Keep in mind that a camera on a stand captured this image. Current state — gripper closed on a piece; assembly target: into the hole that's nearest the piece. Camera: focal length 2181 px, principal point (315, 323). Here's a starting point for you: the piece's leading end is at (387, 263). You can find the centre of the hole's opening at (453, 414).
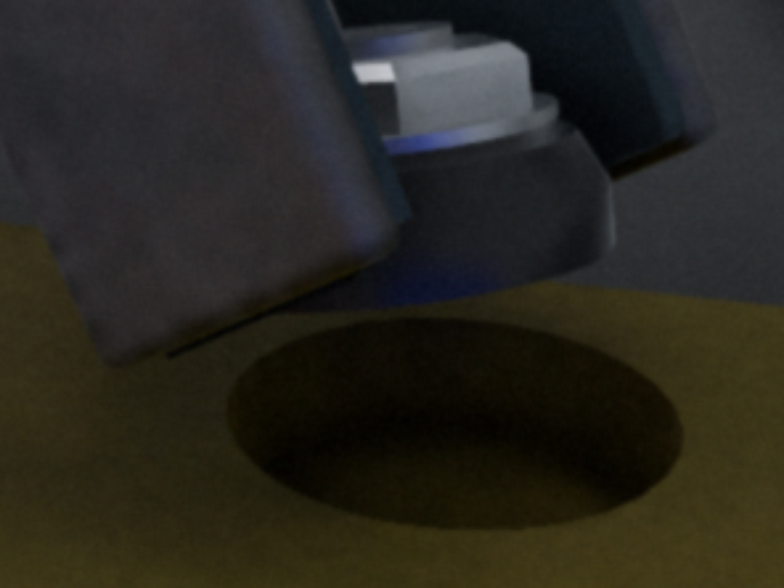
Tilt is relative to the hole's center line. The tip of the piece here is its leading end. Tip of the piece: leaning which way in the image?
Right
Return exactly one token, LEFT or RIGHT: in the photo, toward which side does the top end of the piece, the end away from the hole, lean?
LEFT
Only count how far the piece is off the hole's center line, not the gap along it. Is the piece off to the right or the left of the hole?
It's off to the left.
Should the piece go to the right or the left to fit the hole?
It should go to the right.
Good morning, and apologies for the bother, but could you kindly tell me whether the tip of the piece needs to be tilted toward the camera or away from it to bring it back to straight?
Away
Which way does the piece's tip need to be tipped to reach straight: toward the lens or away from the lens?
Away from the lens, by 13.0°.
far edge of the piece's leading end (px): (400, 225)
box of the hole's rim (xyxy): [226, 318, 682, 530]
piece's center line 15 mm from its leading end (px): (363, 33)
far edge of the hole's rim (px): (456, 318)
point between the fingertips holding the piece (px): (429, 233)
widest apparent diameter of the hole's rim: 457 px
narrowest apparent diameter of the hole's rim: 210 px
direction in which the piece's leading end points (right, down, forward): [0.11, 0.97, 0.20]
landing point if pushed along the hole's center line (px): (380, 405)
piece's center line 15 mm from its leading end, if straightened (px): (398, 43)
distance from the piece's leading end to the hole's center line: 5.0 mm
